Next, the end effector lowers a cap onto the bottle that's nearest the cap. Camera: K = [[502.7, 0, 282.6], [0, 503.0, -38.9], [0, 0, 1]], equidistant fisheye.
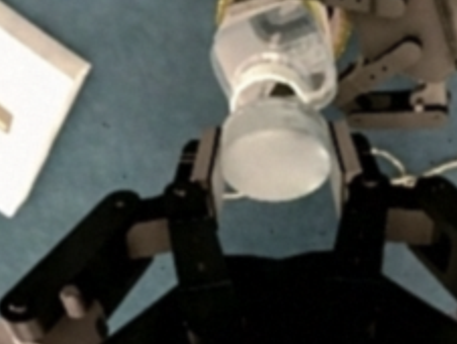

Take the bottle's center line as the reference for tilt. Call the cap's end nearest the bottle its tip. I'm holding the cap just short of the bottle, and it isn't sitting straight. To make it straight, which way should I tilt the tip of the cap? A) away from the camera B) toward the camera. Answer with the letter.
A
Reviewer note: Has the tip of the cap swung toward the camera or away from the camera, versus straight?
The tip has swung 13.6° toward the camera.
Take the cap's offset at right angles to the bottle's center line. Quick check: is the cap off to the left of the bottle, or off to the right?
It's off to the right.
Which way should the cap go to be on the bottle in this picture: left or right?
left
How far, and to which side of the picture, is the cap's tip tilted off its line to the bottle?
6.5° to the left
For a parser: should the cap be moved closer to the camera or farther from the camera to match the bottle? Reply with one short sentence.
It should be moved farther from the camera.
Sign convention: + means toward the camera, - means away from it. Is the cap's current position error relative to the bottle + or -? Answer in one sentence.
The error is +.
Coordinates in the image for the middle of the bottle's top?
(269, 110)
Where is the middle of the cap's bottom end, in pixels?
(275, 134)
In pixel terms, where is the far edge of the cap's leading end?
(269, 168)
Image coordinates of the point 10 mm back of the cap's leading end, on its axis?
(275, 153)
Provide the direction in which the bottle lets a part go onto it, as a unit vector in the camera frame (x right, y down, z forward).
[0.04, -0.20, 0.98]
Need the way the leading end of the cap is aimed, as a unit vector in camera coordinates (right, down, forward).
[-0.05, -0.44, 0.90]
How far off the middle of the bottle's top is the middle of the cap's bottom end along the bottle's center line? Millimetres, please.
30.9 mm
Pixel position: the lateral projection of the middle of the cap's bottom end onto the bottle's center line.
(263, 147)
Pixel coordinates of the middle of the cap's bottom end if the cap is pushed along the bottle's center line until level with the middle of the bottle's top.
(278, 98)
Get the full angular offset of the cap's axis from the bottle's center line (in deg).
15.0
